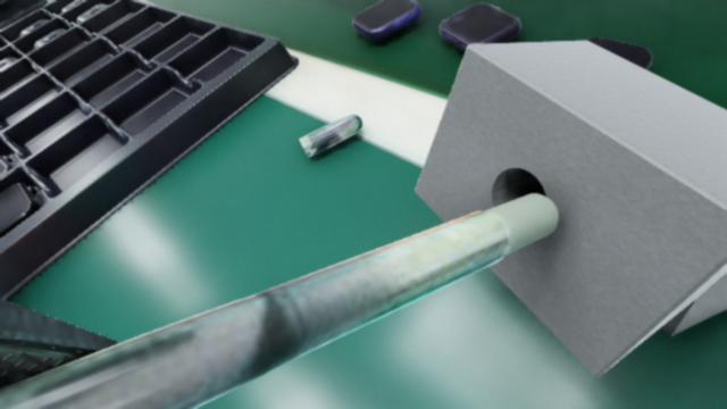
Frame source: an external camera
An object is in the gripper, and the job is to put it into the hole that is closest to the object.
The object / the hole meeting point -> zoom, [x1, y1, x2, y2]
[410, 50, 670, 310]
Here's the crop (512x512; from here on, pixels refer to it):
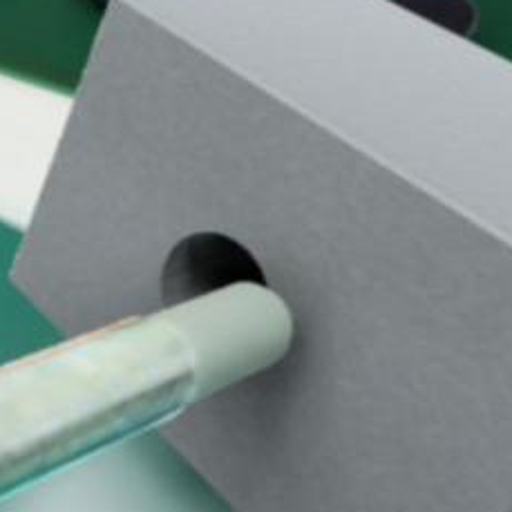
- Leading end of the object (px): (258, 321)
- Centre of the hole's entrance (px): (211, 294)
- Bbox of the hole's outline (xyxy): [161, 232, 269, 355]
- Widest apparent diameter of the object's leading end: 88 px
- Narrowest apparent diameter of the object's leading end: 72 px
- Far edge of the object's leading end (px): (224, 332)
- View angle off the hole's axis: 39 deg
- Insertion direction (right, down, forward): [0.82, -0.22, 0.53]
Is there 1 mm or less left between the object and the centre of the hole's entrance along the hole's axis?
No
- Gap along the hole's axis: 3.6 mm
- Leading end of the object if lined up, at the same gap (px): (192, 301)
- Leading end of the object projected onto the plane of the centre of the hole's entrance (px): (277, 314)
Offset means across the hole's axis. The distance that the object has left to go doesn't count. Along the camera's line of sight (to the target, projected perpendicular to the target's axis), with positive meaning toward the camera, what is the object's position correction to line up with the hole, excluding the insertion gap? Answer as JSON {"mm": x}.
{"mm": -7.5}
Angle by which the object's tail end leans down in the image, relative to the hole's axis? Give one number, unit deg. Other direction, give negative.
1
